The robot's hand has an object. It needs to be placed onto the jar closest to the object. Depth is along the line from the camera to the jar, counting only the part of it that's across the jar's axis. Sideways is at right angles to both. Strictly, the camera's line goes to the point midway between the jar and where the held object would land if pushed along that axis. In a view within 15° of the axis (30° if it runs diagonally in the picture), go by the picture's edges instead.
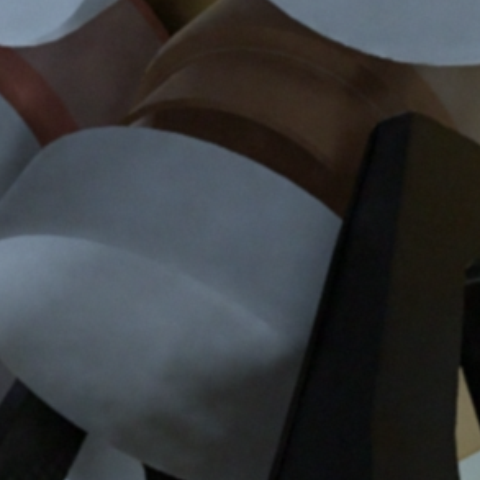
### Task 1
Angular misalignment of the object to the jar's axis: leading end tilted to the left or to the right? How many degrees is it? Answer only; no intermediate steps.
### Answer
9° left
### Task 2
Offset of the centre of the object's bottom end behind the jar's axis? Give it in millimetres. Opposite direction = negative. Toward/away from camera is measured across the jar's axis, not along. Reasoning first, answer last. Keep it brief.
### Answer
Leading end at (207, 277), jar at (234, 248)
Gap along the axis ≈ 7.7 mm
Pushed straight on, it lands at (239, 237)
Its miss has a component of 11.7 px toward the viewer
Scale that way ≈ 5.6 px/mm
Offset = 11.7 / 5.6 = 2.1 mm
So: -2.1
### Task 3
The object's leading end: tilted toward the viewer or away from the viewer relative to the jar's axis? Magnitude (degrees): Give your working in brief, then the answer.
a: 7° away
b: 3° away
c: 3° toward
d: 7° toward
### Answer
Leading end at (207, 277)
10 mm back along its center line: (169, 350)
If it were straight, that would be at (161, 336)
The difference has a component of 6.9 px away from the viewer
At about 5.48 px/mm, that's 6.9 / 5.48 = 1.3 mm
Its tail end leans asin(1.3 / 10) = 7° that way, so its leading end points toward the viewer
So: d
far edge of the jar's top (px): (172, 328)
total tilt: 11°
